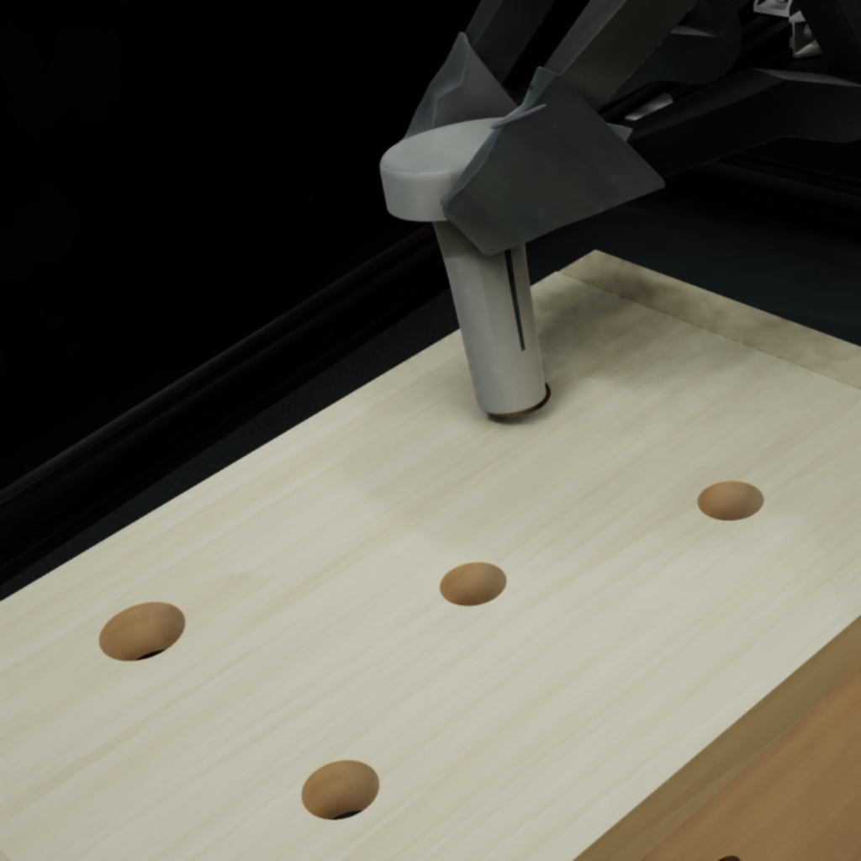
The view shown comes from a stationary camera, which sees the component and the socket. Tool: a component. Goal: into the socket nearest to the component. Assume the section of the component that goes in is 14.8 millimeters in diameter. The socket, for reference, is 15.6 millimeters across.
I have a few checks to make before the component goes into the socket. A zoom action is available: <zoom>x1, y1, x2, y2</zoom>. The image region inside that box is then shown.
<zoom>330, 200, 660, 530</zoom>
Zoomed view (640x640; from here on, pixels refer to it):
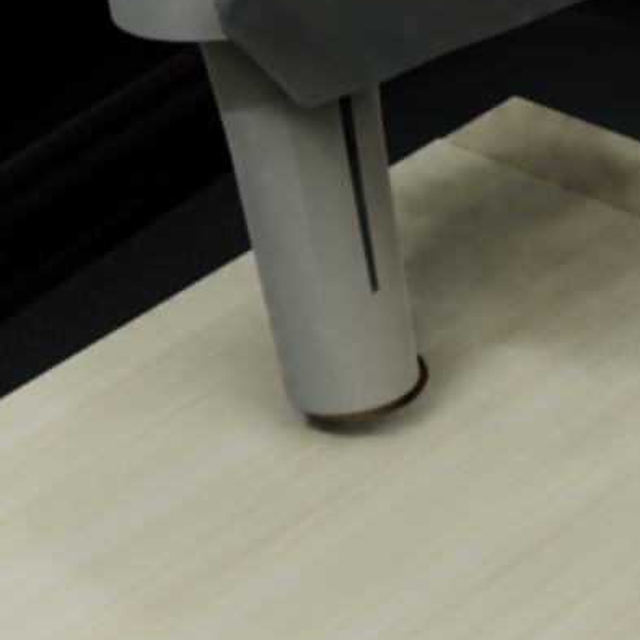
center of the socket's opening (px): [356, 380]
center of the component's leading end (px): [353, 387]
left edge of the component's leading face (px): [286, 399]
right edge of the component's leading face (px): [420, 375]
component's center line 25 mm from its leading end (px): [312, 168]
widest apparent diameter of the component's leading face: 135 px
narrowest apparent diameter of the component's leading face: 54 px
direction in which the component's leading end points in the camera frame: [0.19, 0.89, 0.41]
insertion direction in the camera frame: [0.15, 0.82, 0.56]
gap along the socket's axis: 0.0031 m
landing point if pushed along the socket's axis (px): [356, 411]
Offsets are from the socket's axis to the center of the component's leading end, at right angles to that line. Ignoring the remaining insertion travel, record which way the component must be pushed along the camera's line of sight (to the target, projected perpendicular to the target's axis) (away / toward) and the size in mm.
Away, 6.0 mm
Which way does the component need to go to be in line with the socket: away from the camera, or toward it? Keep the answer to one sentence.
It needs to go away from the camera.
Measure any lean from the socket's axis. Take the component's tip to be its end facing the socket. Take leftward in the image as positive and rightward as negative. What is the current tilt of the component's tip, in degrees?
-2°
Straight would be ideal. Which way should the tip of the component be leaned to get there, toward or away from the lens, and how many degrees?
Away from the lens, 10°
